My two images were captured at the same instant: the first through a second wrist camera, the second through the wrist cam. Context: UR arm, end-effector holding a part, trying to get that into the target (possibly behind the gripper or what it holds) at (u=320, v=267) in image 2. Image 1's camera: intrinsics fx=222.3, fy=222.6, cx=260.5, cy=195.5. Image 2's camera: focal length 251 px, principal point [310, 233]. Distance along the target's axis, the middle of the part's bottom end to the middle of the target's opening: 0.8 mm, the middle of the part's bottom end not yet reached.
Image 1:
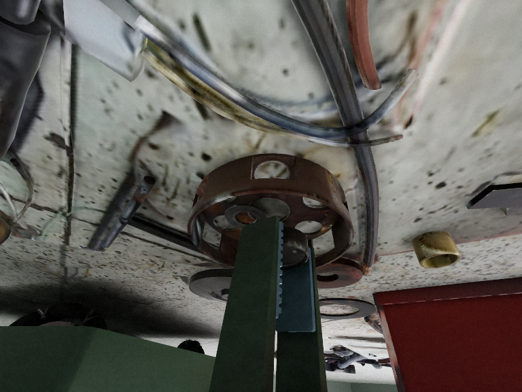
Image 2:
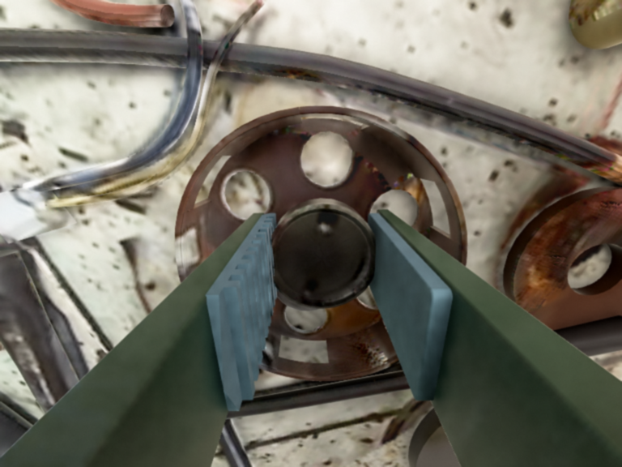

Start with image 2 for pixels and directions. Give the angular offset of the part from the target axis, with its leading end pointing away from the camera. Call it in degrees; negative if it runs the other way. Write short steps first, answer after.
If it were straight, the part would be seen about 21° from end-on
It's seen about 20° from end-on
Its back end leans 21 - 20 = 1° nearer to the camera, so its leading end points further from the camera
=> 1
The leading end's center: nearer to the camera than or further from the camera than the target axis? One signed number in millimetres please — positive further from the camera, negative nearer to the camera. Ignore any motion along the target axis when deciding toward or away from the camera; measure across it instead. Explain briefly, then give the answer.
Image 2: leading end at [320, 247], target at [320, 267]
Image 1: leading end at [279, 240], target at [269, 242]
Let g be the gap along the axis, d the offset away from image 2's camera, and s the offset to the right in image 2
s ≈ 0.5 mm
In image 2 it looks -6.5 mm out along the axis: 0.42 g + 0.91 d - 0.01 s = -6.5
In image 1 it looks -1.4 mm out along the axis: 0.88 g + 0.3 d + 0.37 s = -1.4
Solving: g = 0.8 mm, d = -7.5 mm
=> -7.5
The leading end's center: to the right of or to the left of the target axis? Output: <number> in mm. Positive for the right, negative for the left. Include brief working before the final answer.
Leading end at [320, 247], target at [320, 267]
Gap along the axis ≈ 0.8 mm
Pushed straight in, it lands at [320, 246]
Its miss has a component of 1.6 px to the right
Scale that way ≈ 2.97 px/mm
Offset = 1.6 / 2.97 = 0.5 mm
=> 0.5
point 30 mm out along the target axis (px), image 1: [267, 292]
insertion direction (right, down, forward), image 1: [0.06, -0.76, 0.65]
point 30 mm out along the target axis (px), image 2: [324, 323]
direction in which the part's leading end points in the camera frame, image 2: [0.01, -0.30, 0.95]
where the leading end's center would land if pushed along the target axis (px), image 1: [279, 239]
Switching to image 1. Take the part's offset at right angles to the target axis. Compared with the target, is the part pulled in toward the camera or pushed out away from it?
Pulled in
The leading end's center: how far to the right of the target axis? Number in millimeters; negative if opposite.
6.2
